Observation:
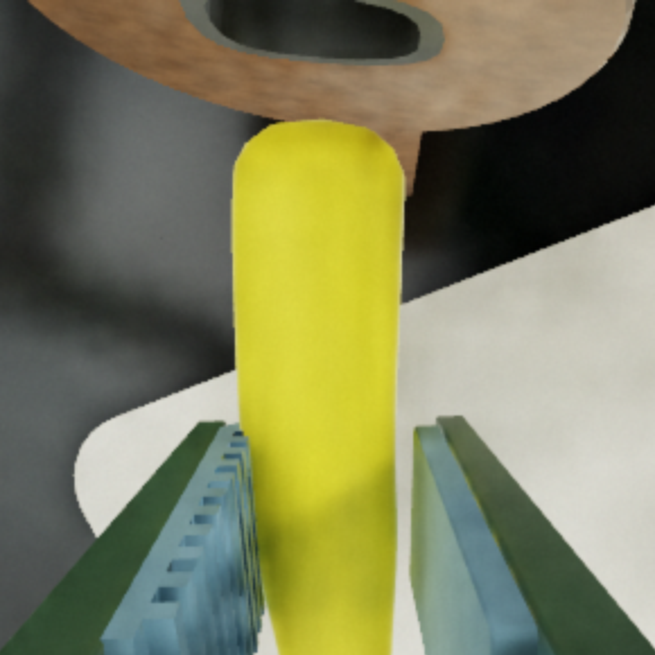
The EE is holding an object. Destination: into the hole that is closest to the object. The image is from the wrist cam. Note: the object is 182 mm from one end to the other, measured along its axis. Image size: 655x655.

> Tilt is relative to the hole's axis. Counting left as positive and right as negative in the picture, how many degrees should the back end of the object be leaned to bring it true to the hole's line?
9°

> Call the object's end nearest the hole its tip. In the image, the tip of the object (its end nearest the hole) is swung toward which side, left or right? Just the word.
left

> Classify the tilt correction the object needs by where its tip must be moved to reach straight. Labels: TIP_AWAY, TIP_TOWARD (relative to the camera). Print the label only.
TIP_TOWARD
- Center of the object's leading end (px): (308, 120)
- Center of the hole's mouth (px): (314, 28)
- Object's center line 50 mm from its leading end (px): (334, 553)
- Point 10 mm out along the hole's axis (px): (306, 136)
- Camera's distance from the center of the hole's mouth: 8.6 cm
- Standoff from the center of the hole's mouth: 8.3 mm
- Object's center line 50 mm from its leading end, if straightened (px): (277, 548)
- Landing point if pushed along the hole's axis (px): (315, 31)
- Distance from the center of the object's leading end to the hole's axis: 0.5 mm
